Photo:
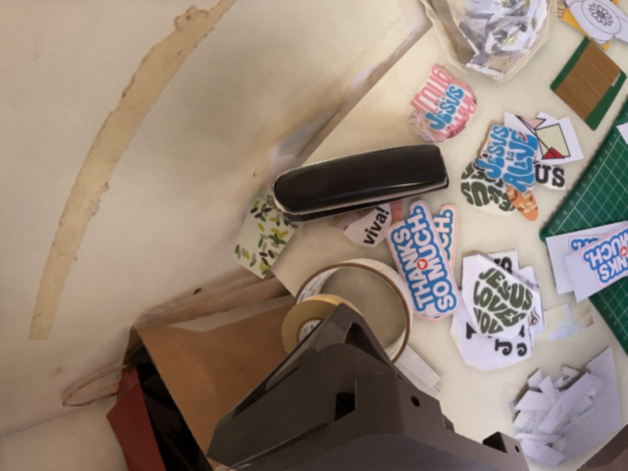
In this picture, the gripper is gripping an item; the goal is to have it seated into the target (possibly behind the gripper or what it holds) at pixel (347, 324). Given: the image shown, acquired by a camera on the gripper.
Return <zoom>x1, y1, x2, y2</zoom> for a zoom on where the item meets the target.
<zoom>260, 220, 490, 450</zoom>
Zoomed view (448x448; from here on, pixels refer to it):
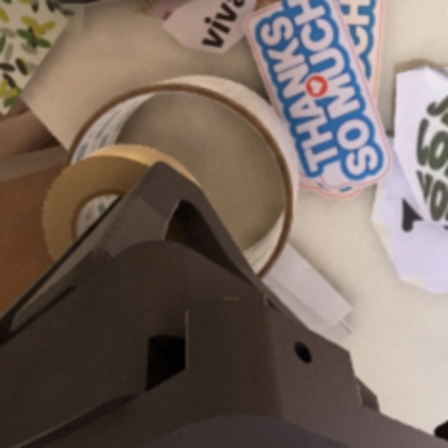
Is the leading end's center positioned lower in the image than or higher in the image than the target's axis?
higher
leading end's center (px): [135, 221]
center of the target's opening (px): [171, 203]
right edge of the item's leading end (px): [214, 231]
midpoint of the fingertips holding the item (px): [156, 194]
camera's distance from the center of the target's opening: 20.5 cm
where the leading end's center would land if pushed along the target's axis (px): [162, 196]
